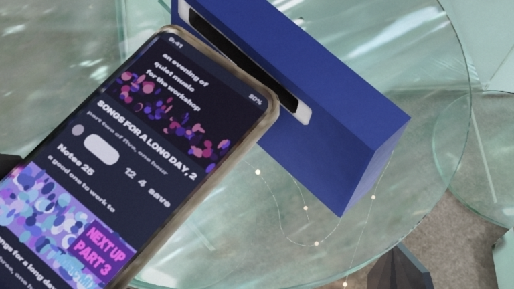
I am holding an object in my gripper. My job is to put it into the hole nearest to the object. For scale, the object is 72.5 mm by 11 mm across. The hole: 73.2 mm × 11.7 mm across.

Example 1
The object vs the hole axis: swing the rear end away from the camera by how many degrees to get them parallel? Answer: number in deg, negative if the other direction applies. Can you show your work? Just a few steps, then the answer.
If it were straight, the object would be seen about 62° from end-on
It's seen about 69° from end-on
Its rear end leans 69 - 62 = 7° further from the camera, so its leading end points nearer to the camera
Answer: -7
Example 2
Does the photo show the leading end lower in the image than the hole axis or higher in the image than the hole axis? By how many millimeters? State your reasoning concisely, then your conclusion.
Leading end at (227, 62), hole at (241, 60)
Gap along the axis ≈ 6.0 mm
Pushed straight in, it lands at (236, 56)
Its miss has a component of 5.8 px toward the top of the picture
Scale that way ≈ 2.12 px/mm
Offset = 5.8 / 2.12 = 2.7 mm
Answer: 2.7 mm higher
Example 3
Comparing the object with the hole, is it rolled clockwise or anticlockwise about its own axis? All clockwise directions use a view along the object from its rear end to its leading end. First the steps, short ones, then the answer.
Across its leading end, its midline runs from (176, 27) to (281, 100)
Matched to the hole, that would run from (176, 25) to (280, 102)
So it's rolled about 2° anticlockwise
Answer: Anticlockwise
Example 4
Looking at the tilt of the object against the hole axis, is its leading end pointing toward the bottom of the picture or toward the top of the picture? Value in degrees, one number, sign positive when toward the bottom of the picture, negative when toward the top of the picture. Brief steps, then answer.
Leading end at (227, 62)
50 mm back along its center line: (154, 137)
If it were straight, that would be at (145, 121)
The difference has a component of 18.9 px toward the bottom of the picture
At about 2.27 px/mm, that's 18.9 / 2.27 = 8.3 mm
Its rear end leans asin(8.3 / 50) = 10° that way, so its leading end points toward the top of the picture
Answer: -10
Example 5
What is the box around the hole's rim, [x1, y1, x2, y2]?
[188, 6, 299, 115]
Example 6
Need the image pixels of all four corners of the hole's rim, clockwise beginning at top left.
(189, 6), (299, 101), (295, 115), (188, 23)
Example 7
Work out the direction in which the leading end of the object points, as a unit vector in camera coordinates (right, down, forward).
[0.64, -0.71, 0.30]
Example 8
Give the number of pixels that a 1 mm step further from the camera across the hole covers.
1.0
